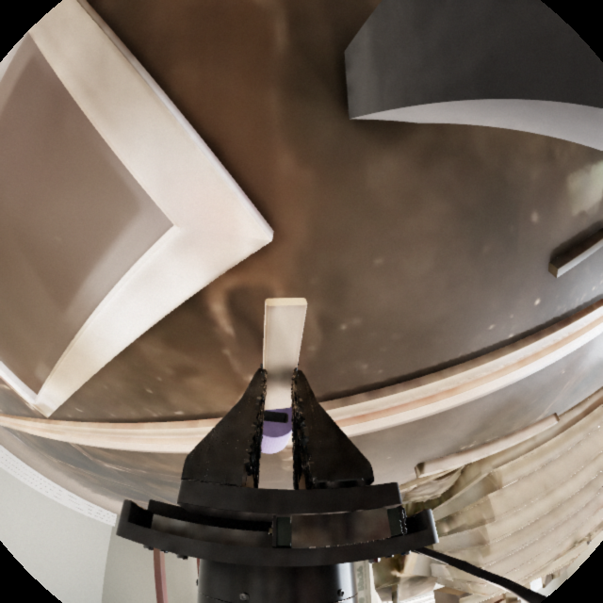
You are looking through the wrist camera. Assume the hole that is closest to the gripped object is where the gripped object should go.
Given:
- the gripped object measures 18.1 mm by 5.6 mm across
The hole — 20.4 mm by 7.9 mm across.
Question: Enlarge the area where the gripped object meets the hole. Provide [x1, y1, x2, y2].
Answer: [220, 320, 350, 450]
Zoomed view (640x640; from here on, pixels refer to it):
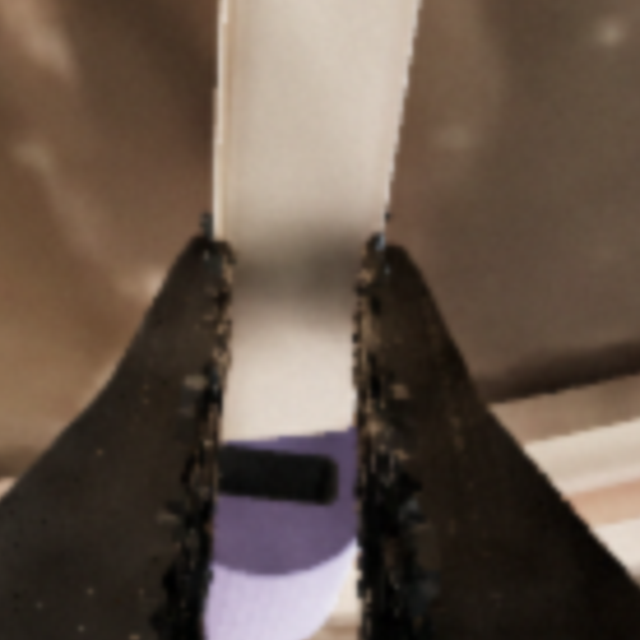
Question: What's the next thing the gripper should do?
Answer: Swing the gripped object's tail end 5° to the right, pivoting on its leading end. Roll it 11° clockwise, as seen from its tail end. Move the gripped object 3 mm further from the camera. Then guide it straight in.
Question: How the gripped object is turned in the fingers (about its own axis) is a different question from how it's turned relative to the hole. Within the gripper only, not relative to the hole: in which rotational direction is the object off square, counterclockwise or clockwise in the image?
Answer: Counterclockwise
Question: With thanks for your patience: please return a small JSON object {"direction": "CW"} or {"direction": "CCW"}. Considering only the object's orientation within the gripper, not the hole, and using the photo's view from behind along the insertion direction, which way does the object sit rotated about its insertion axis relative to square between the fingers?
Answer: {"direction": "CCW"}
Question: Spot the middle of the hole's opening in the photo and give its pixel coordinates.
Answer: [262, 474]
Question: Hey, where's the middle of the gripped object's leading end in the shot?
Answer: [280, 418]
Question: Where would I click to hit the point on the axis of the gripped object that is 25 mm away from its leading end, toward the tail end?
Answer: [290, 302]
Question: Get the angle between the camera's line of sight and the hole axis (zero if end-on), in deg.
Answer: 30
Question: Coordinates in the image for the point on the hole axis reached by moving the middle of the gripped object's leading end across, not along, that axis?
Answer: [281, 400]
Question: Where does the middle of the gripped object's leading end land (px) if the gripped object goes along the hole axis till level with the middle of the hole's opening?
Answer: [261, 490]
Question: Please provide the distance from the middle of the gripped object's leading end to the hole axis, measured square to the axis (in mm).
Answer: 3
